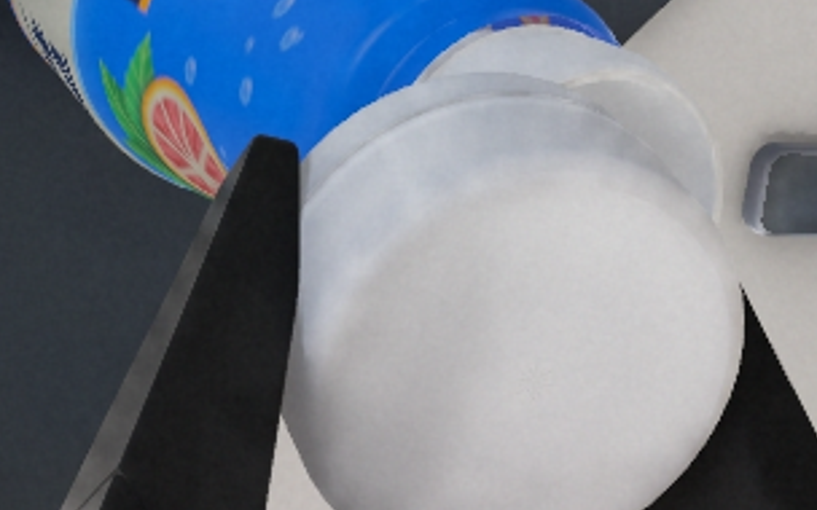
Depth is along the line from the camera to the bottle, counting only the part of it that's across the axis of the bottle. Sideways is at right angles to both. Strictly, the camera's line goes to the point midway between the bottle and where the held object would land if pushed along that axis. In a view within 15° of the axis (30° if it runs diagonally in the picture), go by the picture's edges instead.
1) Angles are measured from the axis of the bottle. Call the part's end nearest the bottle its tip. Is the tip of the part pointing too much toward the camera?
No

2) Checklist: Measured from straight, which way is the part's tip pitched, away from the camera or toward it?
The tip is pitched 3° away from the camera.

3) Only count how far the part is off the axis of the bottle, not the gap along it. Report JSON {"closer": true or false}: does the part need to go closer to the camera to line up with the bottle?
{"closer": false}

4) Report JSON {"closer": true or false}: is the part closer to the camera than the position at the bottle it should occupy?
{"closer": true}

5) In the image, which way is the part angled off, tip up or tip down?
Tip up

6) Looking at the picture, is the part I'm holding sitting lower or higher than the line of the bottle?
lower

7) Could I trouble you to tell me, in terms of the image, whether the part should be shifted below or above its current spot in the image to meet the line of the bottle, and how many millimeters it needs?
Above, 12.1 mm

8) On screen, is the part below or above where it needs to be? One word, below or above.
below
